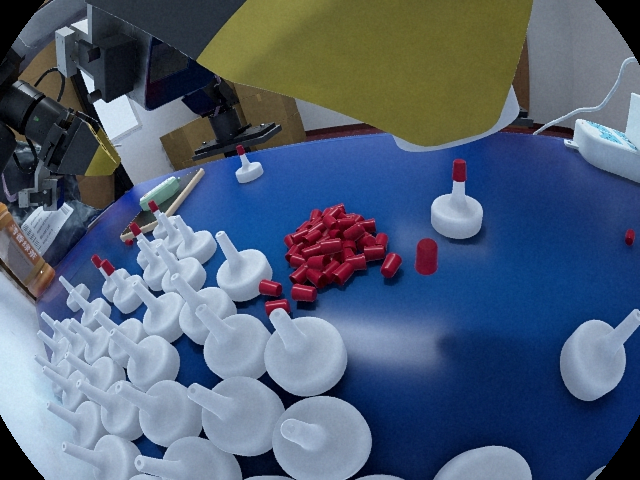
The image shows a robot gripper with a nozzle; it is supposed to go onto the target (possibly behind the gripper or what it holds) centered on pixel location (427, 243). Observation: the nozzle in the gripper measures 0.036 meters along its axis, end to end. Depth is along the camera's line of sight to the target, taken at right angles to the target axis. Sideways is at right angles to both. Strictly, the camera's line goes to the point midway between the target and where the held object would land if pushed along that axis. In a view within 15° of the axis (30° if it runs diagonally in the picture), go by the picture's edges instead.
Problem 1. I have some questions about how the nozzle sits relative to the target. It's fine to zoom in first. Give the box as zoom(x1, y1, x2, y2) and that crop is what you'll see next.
zoom(340, 70, 580, 310)
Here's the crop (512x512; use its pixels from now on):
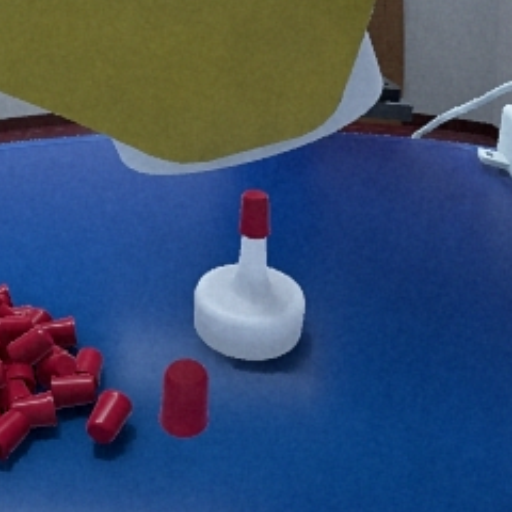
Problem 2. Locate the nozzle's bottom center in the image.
(248, 110)
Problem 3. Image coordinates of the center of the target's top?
(186, 371)
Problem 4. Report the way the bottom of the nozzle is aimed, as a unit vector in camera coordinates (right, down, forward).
[0.52, 0.74, 0.44]
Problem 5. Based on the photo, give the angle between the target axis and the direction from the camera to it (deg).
48°
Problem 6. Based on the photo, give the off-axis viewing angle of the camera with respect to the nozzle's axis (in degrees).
74°
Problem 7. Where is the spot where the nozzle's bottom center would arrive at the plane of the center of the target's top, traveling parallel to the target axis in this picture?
(237, 374)
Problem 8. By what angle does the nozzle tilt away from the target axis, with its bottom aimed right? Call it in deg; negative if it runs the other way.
18
